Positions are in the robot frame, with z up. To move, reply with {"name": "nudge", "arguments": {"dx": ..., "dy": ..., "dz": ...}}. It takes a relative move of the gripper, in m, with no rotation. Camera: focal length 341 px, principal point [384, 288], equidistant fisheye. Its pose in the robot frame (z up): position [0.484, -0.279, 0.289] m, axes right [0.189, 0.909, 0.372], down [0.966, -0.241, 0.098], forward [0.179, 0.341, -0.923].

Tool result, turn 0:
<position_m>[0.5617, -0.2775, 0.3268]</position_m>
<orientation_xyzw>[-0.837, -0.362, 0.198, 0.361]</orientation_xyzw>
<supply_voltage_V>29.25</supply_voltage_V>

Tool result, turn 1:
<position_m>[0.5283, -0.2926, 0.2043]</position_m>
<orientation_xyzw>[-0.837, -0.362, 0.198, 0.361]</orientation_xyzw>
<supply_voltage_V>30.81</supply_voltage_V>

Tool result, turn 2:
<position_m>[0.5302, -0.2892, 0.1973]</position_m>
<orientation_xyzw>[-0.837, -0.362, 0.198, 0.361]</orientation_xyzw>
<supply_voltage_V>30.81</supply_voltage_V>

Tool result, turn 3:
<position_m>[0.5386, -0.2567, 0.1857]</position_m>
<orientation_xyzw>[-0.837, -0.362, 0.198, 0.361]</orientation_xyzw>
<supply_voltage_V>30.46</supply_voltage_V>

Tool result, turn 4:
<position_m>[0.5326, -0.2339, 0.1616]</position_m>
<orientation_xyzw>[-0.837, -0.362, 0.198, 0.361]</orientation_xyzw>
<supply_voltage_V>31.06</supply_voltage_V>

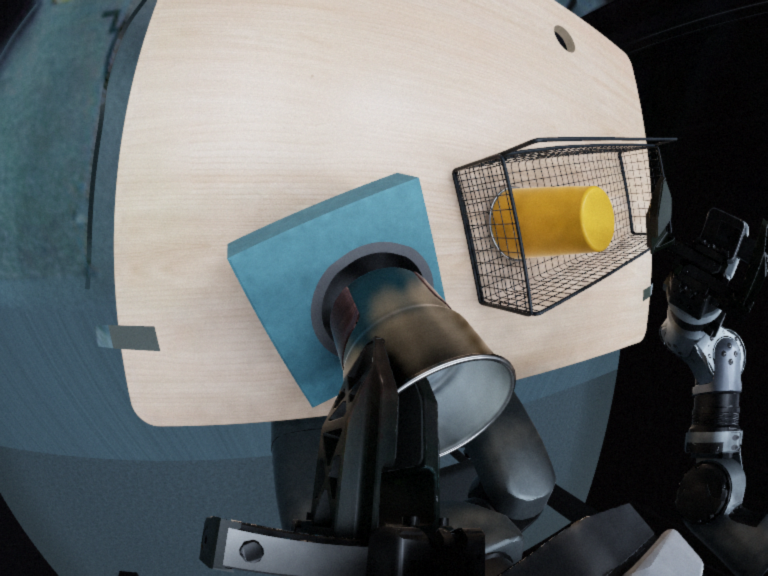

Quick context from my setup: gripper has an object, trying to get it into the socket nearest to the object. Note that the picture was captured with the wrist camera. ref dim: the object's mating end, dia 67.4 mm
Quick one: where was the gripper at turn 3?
[0.5386, -0.2567, 0.1857]

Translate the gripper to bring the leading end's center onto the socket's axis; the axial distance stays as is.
{"name": "nudge", "arguments": {"dx": 0.0003, "dy": 0.0006, "dz": -0.0001}}

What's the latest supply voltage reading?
31.06 V
